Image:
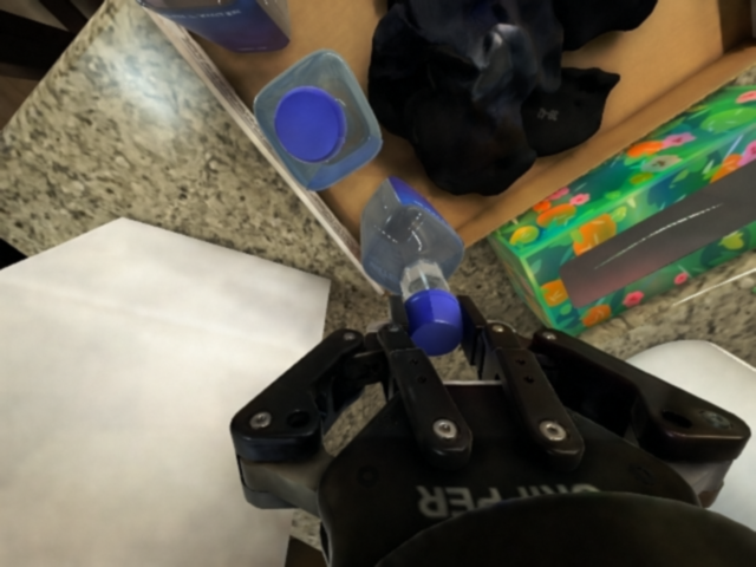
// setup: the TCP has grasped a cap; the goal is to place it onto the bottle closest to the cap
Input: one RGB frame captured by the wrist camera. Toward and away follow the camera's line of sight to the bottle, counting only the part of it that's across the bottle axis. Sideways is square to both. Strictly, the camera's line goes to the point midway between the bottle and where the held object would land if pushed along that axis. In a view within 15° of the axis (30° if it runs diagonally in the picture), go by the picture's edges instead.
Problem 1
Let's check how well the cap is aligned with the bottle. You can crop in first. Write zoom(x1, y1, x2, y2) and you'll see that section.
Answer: zoom(380, 270, 500, 390)
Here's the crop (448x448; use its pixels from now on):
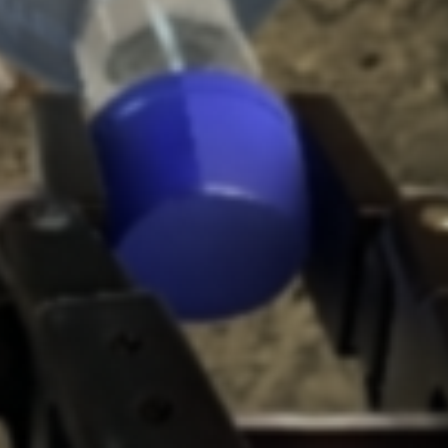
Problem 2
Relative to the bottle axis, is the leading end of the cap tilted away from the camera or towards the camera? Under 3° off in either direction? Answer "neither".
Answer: Towards
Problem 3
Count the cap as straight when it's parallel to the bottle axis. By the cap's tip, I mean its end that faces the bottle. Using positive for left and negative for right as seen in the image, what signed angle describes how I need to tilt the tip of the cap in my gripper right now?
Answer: 5°
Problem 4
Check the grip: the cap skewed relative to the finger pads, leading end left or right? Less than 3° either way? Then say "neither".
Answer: neither
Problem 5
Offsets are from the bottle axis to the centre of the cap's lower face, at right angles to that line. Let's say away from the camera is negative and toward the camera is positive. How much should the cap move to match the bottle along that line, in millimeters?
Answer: +7.2 mm
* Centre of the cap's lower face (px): [185, 149]
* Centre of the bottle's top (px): [174, 83]
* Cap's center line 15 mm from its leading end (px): [200, 225]
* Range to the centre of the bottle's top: 17.0 cm
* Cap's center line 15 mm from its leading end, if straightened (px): [206, 211]
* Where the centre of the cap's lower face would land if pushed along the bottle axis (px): [176, 125]
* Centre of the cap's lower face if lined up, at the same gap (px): [182, 106]
